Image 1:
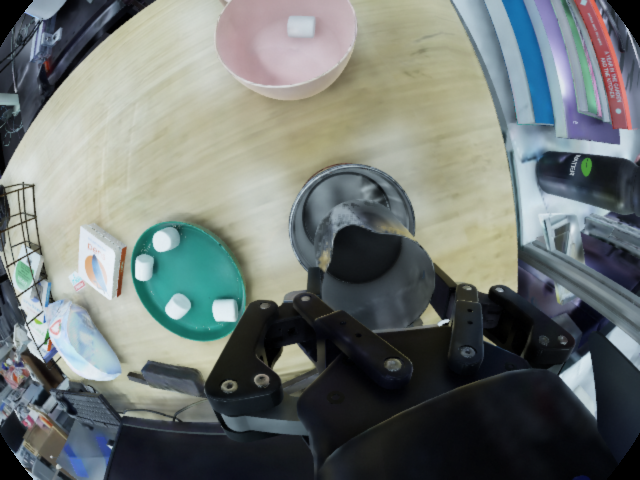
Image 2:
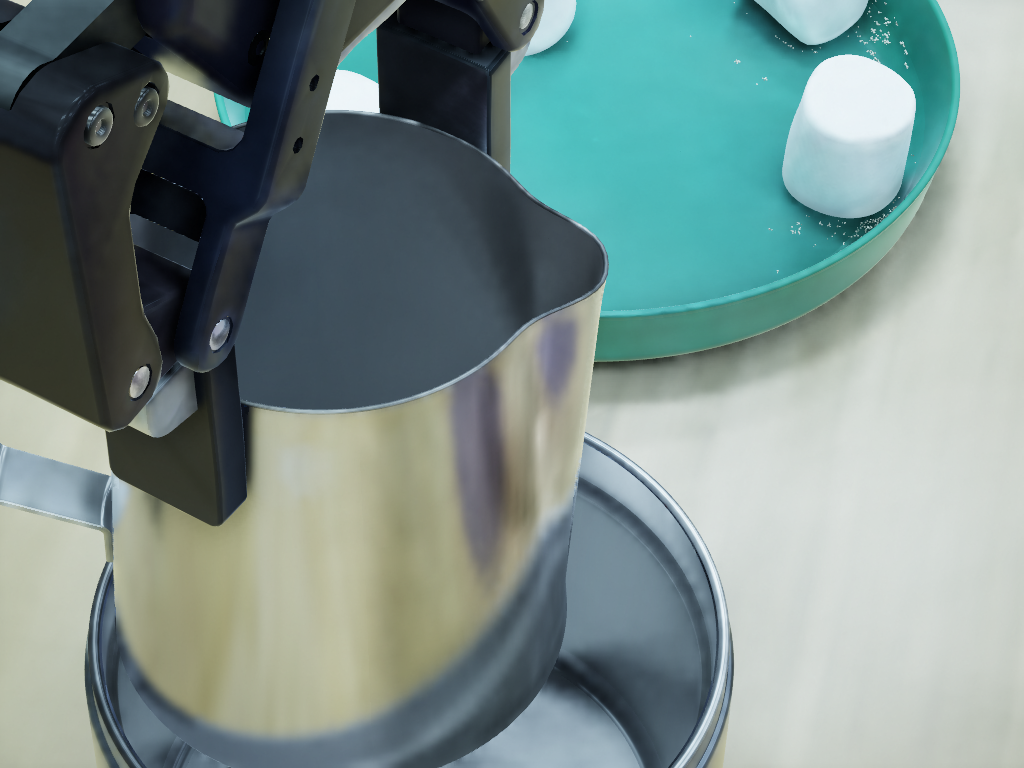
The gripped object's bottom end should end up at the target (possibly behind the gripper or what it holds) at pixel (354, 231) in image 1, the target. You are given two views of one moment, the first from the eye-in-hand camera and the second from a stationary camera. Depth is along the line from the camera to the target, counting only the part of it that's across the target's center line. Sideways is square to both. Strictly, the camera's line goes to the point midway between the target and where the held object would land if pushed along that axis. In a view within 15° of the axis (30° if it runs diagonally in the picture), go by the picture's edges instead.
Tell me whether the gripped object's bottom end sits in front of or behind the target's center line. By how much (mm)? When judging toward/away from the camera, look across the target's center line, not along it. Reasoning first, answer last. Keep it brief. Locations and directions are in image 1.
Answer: Image 1: leading end at [359, 244], target at [354, 231]
Image 2: leading end at [341, 606], target at [409, 621]
Let g be the gap along the axis, d the offset away from image 1's camera, and s the offset to the right in image 1
s ≈ -0.5 mm
In image 1 it looks 12.1 mm out along the axis: 0.29 g + 0.96 d = 12.1
In image 2 it looks 2.8 mm out along the axis: 0.64 g + 0.12 d - 0.76 s = 2.8
Solving: g = 1.5 mm, d = 12.2 mm
So: Behind, 12.2 mm
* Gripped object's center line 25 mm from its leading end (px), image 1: [364, 254]
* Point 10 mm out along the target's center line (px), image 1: [355, 234]
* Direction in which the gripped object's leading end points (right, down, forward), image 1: [0.00, -0.30, 0.95]
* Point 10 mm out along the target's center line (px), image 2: [409, 584]
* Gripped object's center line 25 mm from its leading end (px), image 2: [337, 512]
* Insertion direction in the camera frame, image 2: [-0.02, 0.70, 0.72]
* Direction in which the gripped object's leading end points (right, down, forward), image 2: [-0.02, 0.70, 0.72]
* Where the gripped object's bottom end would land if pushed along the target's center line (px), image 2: [341, 612]
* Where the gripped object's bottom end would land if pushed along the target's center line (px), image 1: [359, 243]
